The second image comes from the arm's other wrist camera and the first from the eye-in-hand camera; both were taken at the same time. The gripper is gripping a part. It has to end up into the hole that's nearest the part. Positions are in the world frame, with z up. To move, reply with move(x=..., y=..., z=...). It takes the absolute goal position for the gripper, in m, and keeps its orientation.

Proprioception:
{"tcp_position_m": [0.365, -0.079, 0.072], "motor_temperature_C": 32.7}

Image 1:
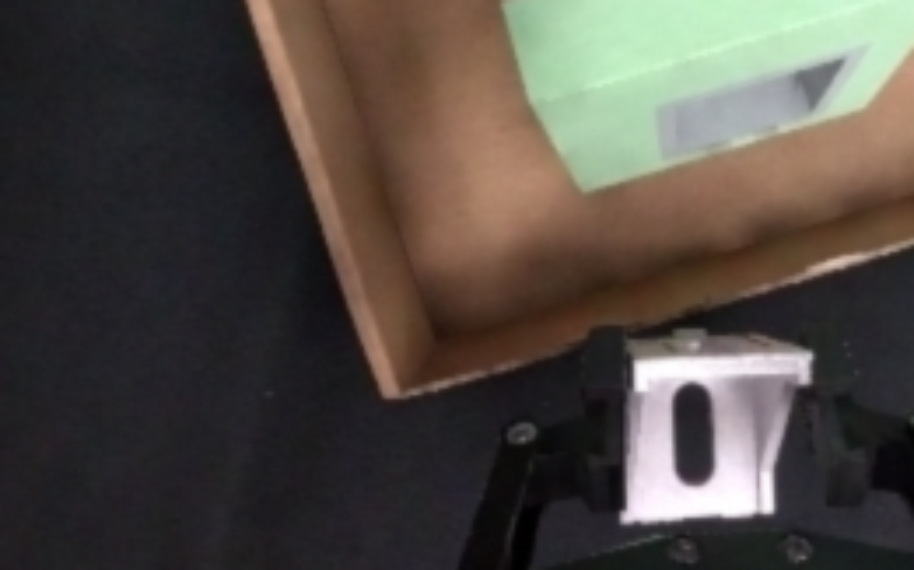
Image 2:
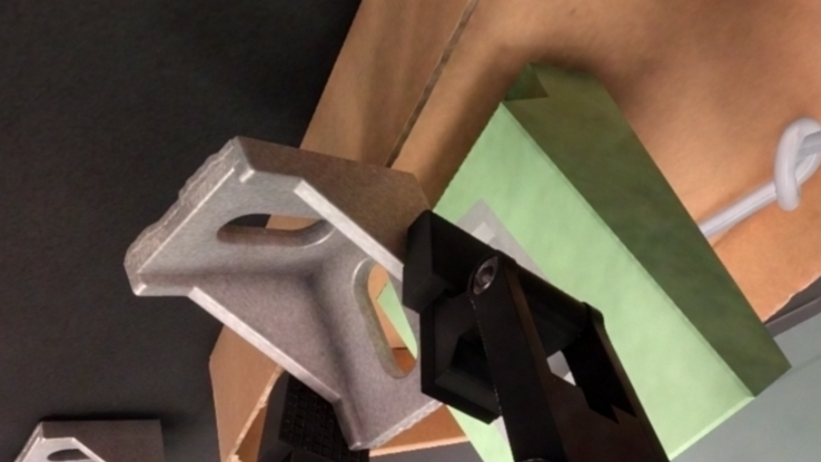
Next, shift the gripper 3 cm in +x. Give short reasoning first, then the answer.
Now at [0.365, -0.079, 0.072]
Move by [0.030, 0.000, 0.000]
x: 0.365 + 0.030 = 0.395
y: -0.079 + 0.000 = -0.079
z: 0.072 + 0.000 = 0.072
=> move(x=0.395, y=-0.079, z=0.072)
